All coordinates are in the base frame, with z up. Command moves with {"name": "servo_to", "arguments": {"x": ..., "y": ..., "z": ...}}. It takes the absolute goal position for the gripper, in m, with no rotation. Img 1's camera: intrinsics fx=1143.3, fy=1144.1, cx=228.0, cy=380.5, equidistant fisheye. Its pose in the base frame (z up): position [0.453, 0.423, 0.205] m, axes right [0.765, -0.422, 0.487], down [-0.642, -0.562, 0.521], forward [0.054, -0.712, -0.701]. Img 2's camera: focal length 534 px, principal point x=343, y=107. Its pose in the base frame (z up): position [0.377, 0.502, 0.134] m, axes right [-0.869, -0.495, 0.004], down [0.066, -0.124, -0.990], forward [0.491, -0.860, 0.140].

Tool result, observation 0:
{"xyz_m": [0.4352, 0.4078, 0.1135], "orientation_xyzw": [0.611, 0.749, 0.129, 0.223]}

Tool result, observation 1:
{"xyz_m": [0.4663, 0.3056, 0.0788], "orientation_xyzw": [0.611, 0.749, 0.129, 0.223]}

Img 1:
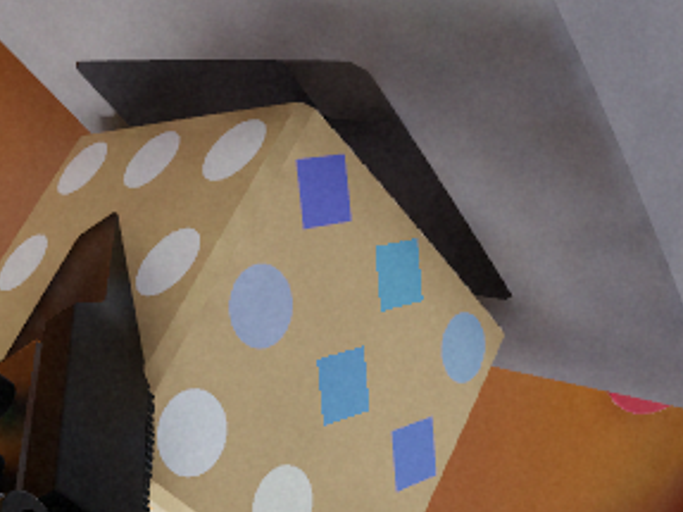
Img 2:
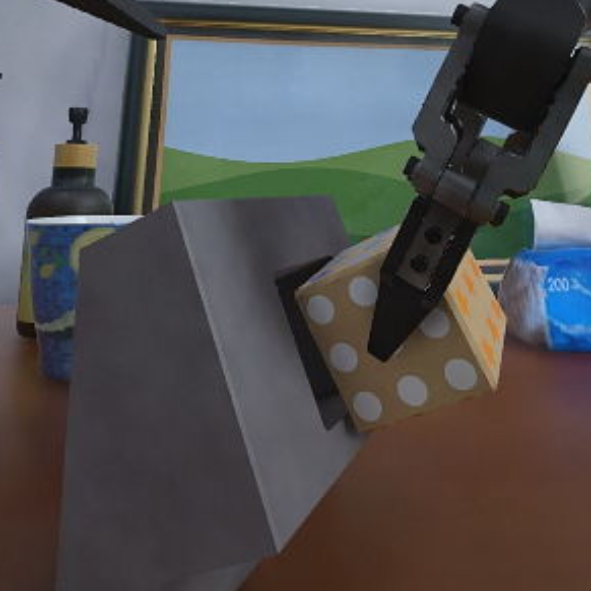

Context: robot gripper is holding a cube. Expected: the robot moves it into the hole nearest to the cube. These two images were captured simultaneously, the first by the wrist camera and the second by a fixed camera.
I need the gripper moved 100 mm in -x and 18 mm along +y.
{"name": "servo_to", "arguments": {"x": 0.3663, "y": 0.3236, "z": 0.0788}}
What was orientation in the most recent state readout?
[0.611, 0.749, 0.129, 0.223]
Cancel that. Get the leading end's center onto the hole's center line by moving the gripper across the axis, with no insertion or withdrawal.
{"name": "servo_to", "arguments": {"x": 0.4668, "y": 0.3139, "z": 0.0823}}
